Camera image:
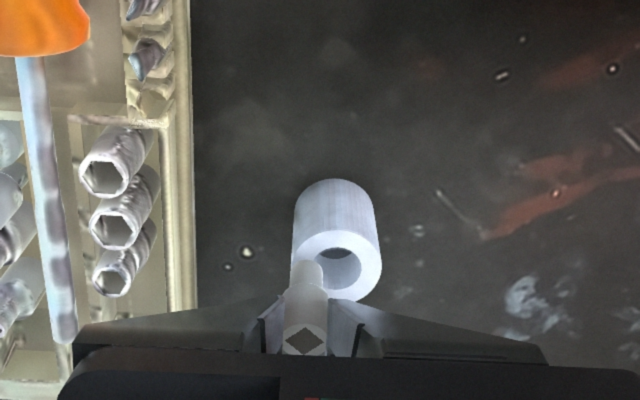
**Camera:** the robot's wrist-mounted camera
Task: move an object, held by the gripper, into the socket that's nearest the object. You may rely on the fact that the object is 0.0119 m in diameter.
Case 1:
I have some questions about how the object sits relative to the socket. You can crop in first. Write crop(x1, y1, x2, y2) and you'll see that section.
crop(200, 180, 410, 390)
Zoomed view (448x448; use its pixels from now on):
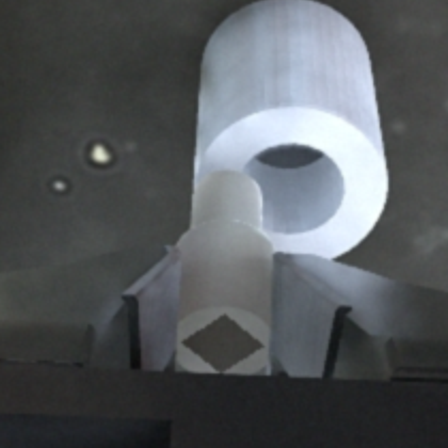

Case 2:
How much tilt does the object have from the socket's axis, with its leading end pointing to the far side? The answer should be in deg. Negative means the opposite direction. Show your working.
If it were straight, the object would be seen about 34° from end-on
It's seen about 40° from end-on
Its rear end leans 40 - 34 = 6° to the far side, so its leading end points to the near side
=> -6

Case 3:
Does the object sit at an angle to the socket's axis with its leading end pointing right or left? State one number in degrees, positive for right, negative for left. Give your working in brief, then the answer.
Leading end at x=227, y=194
20 mm back along its center line: x=223, y=311
If it were straight, that would be at x=224, y=296
The difference has a component of 1.3 px left
At about 9.09 px/mm, that's 1.3 / 9.09 = 0.1 mm
Its rear end leans asin(0.1 / 20) = 0° that way
=> 0

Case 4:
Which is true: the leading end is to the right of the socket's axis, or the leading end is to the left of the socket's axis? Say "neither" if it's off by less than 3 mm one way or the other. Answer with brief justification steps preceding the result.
Leading end at x=227, y=194, socket at x=290, y=189
Gap along the axis ≈ 0.4 mm
Pushed straight in, it lands at x=227, y=192
Its miss has a component of 63.2 px left
Scale that way ≈ 8.18 px/mm
Offset = 63.2 / 8.18 = 7.7 mm
=> left

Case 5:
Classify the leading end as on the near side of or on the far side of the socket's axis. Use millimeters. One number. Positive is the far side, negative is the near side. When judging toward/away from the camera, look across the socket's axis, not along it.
0.3
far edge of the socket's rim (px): x=290, y=234
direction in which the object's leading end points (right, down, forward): [0.00, -0.56, 0.83]
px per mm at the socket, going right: 8.2
